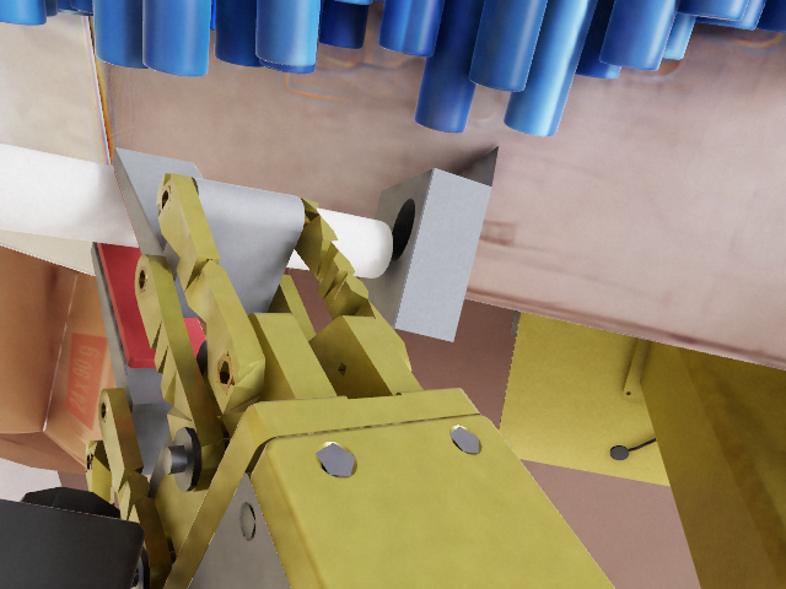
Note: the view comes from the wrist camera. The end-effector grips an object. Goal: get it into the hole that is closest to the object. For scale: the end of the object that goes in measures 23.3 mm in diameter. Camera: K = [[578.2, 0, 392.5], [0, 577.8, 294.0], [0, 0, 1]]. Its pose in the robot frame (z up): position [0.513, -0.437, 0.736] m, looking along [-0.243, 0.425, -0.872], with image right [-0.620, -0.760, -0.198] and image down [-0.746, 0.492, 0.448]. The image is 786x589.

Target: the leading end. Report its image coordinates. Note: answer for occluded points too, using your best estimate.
[377, 250]
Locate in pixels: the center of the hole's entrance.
[401, 229]
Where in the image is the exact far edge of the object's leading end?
[362, 246]
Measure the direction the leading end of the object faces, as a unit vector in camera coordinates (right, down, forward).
[0.80, 0.09, 0.59]
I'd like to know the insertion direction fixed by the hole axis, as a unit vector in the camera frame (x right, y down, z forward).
[0.93, 0.24, 0.30]
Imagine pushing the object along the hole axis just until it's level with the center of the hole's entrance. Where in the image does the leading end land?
[392, 254]
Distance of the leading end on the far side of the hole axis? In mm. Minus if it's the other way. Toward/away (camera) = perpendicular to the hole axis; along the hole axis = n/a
4
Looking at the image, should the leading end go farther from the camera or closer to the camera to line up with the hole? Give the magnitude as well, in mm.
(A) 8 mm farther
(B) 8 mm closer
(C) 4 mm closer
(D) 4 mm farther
C
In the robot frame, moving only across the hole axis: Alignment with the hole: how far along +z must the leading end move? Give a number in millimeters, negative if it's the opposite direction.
-1
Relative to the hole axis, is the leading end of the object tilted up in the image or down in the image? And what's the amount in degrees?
up, 4.5°
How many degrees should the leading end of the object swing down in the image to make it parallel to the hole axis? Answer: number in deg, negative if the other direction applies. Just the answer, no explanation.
4.5
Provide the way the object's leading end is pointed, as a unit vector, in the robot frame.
[-0.71, -0.31, -0.63]
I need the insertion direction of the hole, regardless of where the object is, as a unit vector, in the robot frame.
[-0.82, -0.46, -0.33]
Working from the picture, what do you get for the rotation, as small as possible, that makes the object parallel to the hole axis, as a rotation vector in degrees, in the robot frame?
[-11, 16, 4]
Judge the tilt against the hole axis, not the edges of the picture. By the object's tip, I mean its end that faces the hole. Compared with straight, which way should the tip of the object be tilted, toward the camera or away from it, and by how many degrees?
Toward the camera, 19.5°
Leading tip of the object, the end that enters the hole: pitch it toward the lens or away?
Toward the lens
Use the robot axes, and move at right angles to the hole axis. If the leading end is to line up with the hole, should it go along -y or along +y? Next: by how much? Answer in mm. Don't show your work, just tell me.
-y, 10 mm
